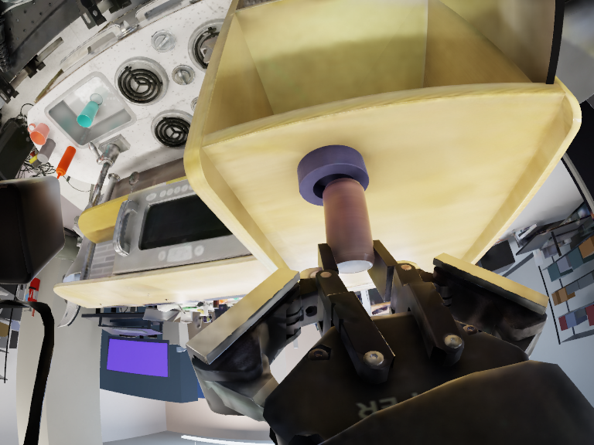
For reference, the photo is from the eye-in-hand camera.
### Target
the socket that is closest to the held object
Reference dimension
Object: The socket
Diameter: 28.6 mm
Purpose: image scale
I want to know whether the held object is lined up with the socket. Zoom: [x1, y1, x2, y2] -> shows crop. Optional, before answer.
[250, 120, 420, 290]
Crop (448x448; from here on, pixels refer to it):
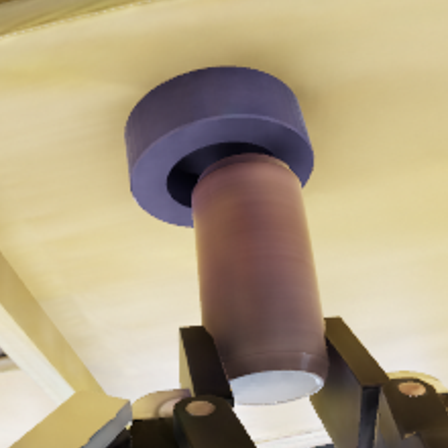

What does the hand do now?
Swing the held object's rear end 4° right, pivoting on its leading end. Move the held object 5.0 mm left and 2.2 mm toward the camera. Then guide it straight in.

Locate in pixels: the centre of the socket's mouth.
(223, 178)

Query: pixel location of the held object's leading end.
(245, 182)

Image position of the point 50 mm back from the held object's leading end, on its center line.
(268, 371)

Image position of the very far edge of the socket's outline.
(230, 208)

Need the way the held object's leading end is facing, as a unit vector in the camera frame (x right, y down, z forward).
[-0.02, -0.88, 0.48]

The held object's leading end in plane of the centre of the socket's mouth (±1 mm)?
Yes

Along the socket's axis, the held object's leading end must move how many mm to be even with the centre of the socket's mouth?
1.0 mm

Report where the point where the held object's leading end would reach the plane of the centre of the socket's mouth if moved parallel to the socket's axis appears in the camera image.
(244, 179)

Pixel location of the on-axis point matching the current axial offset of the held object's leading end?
(224, 181)

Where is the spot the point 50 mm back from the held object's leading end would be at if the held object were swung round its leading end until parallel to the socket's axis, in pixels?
(282, 369)
